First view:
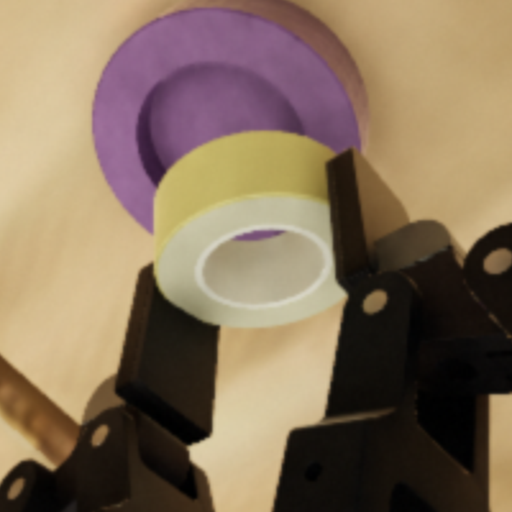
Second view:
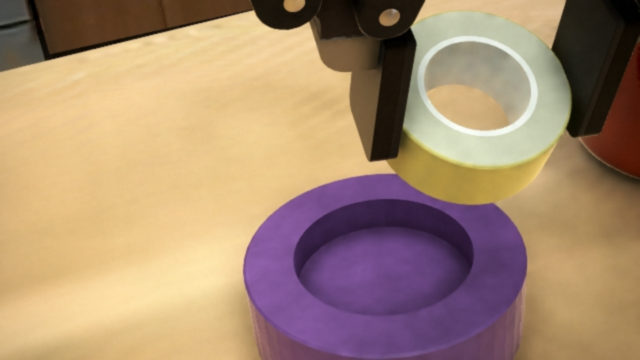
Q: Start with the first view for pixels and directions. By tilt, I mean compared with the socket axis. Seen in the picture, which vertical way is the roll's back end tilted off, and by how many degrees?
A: Down, 19°

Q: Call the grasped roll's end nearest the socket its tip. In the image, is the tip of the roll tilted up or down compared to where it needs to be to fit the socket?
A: up

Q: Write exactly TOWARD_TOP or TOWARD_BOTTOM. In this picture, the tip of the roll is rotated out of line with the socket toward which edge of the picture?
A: TOWARD_TOP

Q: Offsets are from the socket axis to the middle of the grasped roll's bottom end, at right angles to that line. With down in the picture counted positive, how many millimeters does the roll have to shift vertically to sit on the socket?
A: 7 mm

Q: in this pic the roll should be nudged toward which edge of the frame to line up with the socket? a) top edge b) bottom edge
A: b

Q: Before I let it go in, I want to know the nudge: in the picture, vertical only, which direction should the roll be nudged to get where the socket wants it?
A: Down

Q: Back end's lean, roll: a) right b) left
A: a

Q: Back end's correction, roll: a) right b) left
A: b

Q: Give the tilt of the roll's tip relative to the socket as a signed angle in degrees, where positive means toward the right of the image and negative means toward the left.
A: -20°

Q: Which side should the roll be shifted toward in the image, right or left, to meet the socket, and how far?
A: Left, 21 mm

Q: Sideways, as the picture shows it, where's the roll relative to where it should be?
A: Too far right

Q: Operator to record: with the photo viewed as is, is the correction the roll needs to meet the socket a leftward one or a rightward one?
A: Leftward
